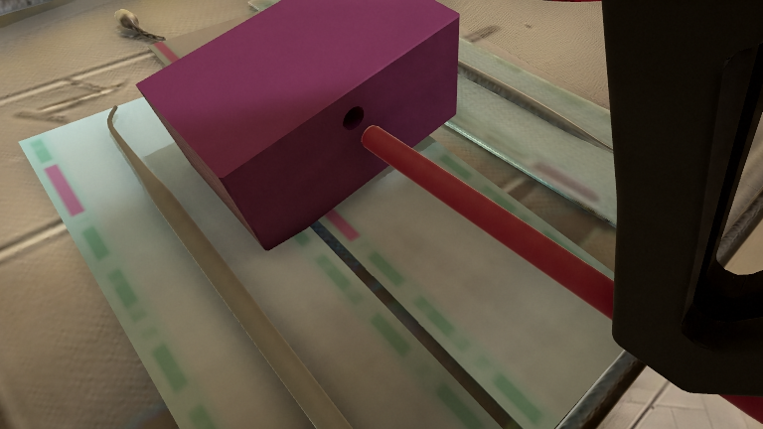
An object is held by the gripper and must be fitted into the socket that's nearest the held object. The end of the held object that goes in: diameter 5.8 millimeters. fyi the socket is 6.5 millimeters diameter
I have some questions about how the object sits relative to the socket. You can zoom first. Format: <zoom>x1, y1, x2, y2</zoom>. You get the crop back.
<zoom>310, 50, 480, 220</zoom>
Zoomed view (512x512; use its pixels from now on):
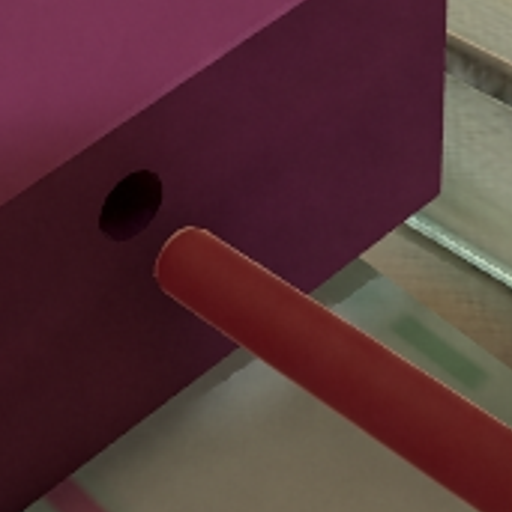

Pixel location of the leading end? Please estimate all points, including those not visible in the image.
[175, 255]

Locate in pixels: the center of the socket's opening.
[131, 206]

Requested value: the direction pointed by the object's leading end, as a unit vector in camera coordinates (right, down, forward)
[-0.75, -0.56, 0.37]

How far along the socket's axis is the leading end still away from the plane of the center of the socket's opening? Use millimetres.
8.3 mm

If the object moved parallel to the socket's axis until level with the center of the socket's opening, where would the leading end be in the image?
[106, 199]

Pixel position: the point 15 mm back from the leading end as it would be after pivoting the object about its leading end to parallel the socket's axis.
[314, 365]

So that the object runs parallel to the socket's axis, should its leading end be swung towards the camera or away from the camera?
Away

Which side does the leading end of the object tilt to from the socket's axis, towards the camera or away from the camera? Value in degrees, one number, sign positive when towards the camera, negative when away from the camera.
6.8

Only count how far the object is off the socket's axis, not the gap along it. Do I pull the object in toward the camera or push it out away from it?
Push it out away from the camera, 3.0 mm.

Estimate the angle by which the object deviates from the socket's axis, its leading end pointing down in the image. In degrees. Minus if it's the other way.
4.2

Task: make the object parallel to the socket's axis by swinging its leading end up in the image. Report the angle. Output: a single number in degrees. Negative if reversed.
4.2
